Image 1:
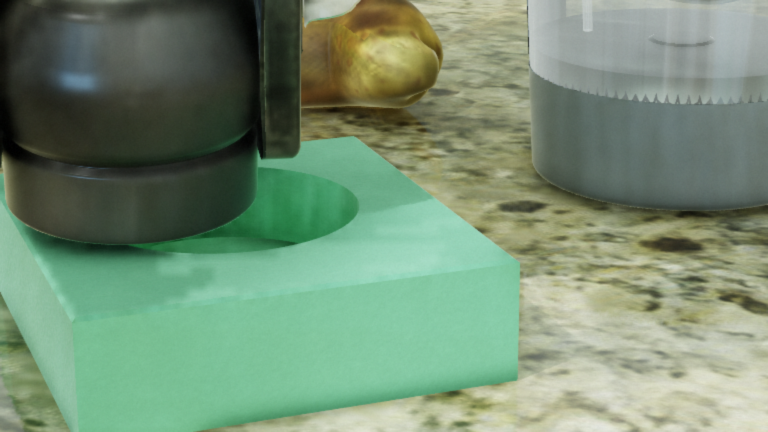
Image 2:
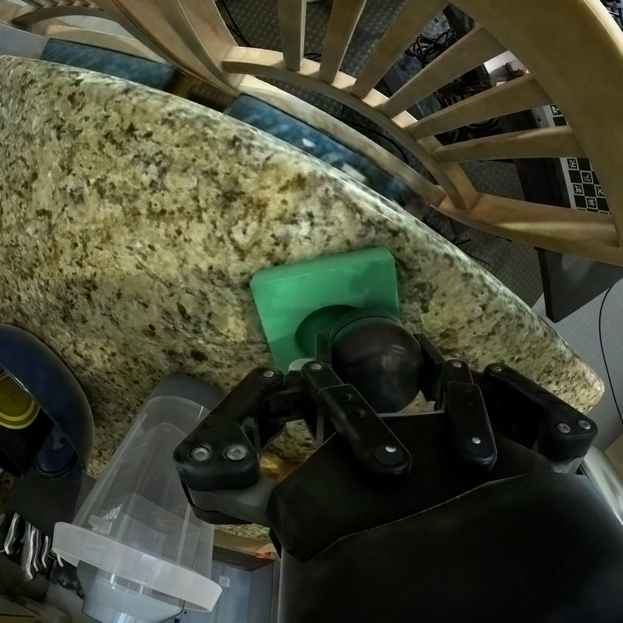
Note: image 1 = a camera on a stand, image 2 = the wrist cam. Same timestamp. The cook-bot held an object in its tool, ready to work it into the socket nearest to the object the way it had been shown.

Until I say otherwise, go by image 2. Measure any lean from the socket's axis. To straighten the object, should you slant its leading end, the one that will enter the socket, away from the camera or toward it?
toward

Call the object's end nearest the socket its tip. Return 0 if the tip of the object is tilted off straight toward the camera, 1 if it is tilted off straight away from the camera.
1

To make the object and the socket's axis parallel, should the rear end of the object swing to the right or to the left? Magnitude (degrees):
Left, 1°

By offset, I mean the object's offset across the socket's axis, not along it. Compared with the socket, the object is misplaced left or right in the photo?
Right

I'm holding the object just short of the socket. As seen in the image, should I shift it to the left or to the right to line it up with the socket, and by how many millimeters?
To the left, 17.0 mm
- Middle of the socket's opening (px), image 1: (220, 206)
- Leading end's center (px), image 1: (132, 194)
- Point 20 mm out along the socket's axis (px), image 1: (217, 106)
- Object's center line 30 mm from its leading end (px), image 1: (125, 42)
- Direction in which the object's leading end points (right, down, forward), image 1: [-0.01, 0.92, 0.40]
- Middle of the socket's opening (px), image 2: (338, 344)
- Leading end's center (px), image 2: (367, 343)
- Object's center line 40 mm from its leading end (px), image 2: (379, 384)
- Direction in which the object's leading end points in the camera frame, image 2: [0.01, -0.39, 0.92]
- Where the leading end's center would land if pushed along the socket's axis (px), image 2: (365, 339)
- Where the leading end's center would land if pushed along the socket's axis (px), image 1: (133, 217)
